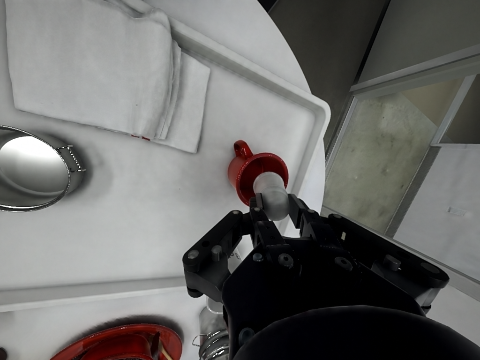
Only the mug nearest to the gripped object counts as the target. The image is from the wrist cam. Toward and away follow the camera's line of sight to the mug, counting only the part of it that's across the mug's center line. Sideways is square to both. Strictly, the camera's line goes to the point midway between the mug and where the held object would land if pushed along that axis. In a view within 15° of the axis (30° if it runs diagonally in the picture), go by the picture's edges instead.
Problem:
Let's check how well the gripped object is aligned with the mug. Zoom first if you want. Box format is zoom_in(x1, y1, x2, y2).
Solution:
zoom_in(190, 110, 330, 250)
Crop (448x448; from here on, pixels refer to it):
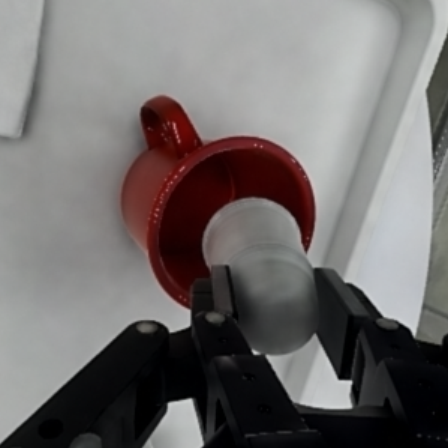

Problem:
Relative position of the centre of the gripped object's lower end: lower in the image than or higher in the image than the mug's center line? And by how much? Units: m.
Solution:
Lower, 0.002 m

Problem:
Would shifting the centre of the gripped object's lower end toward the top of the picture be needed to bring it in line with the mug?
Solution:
Yes

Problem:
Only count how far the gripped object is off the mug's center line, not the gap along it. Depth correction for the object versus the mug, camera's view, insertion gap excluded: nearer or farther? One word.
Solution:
nearer

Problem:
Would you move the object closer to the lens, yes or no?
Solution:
Yes

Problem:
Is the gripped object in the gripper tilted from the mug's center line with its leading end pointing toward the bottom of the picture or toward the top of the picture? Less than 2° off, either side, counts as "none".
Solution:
Up

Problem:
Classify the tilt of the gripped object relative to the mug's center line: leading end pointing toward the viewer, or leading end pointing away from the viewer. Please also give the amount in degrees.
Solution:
Away, 17°

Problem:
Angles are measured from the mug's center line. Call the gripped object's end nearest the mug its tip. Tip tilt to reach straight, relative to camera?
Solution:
17° toward the camera.

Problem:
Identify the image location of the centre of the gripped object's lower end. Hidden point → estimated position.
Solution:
(250, 244)

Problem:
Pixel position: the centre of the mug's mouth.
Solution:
(238, 231)

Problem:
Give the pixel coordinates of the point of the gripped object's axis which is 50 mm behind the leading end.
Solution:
(269, 293)

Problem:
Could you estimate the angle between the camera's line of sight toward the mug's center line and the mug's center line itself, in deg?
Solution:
33°

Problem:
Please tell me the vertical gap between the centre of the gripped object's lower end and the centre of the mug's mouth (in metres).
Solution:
0.010 m

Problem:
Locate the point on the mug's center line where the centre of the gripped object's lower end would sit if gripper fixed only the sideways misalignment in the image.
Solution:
(248, 237)

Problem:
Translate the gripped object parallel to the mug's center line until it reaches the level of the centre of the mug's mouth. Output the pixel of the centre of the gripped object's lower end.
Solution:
(240, 238)
